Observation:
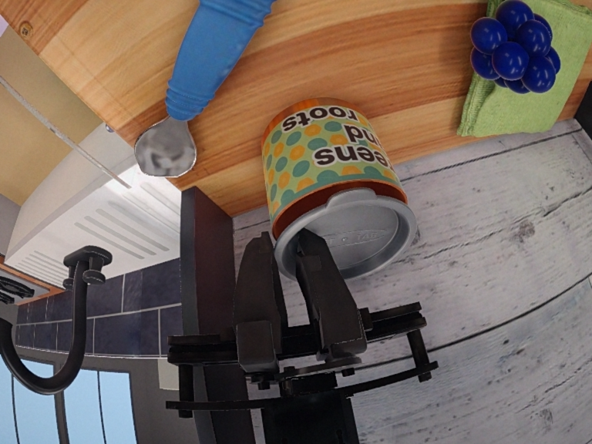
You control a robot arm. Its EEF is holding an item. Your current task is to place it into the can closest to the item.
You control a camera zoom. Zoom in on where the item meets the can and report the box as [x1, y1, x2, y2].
[240, 80, 470, 310]
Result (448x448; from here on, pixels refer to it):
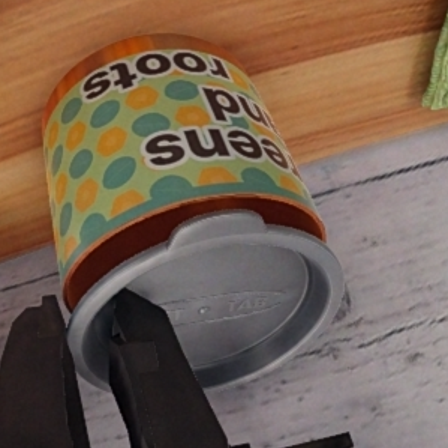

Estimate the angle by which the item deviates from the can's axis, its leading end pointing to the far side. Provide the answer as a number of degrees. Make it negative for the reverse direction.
9

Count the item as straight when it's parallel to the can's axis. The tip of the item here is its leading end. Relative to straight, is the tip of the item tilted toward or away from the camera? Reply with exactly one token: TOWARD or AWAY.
AWAY

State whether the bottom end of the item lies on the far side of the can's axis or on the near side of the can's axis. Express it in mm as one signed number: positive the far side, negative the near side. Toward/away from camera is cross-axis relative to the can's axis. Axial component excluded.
4

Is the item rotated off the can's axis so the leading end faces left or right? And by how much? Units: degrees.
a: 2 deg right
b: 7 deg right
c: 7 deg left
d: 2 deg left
d

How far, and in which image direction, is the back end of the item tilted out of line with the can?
2° to the right
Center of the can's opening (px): [198, 280]
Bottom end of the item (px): [203, 309]
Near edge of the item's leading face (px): [182, 235]
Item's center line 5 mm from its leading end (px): [208, 326]
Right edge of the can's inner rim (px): [322, 246]
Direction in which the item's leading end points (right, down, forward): [-0.14, -0.76, 0.63]
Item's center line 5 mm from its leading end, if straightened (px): [208, 328]
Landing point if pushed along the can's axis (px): [197, 287]
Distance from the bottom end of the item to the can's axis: 4 mm
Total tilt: 10 deg
